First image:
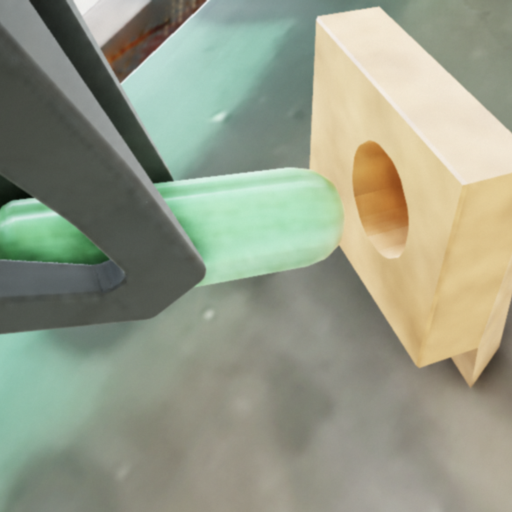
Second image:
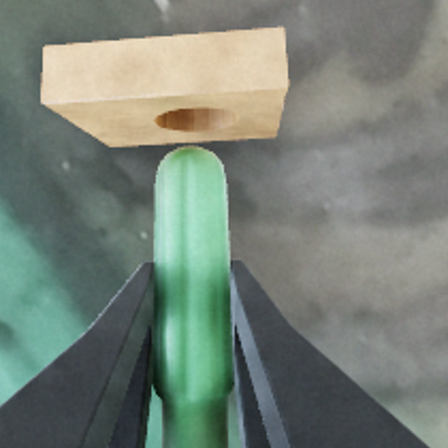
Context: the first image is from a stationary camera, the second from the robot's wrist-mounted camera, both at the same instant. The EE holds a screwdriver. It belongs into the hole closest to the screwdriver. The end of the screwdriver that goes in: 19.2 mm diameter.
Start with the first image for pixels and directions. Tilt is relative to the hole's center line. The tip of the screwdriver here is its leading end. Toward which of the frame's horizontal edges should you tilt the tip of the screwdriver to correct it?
Toward the top edge
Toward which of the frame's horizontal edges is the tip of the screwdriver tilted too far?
Toward the bottom edge
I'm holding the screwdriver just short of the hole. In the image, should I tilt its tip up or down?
Up
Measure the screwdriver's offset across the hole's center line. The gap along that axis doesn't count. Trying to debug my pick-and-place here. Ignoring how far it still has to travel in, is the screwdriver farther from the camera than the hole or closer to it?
Farther
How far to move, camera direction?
3.4 mm toward the camera.
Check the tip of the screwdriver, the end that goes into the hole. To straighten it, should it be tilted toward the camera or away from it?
Toward the camera
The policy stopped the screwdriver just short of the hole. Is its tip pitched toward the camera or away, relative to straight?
Its tip is pitched away from the camera.
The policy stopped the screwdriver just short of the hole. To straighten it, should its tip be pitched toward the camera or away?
Its tip should be pitched toward the camera.
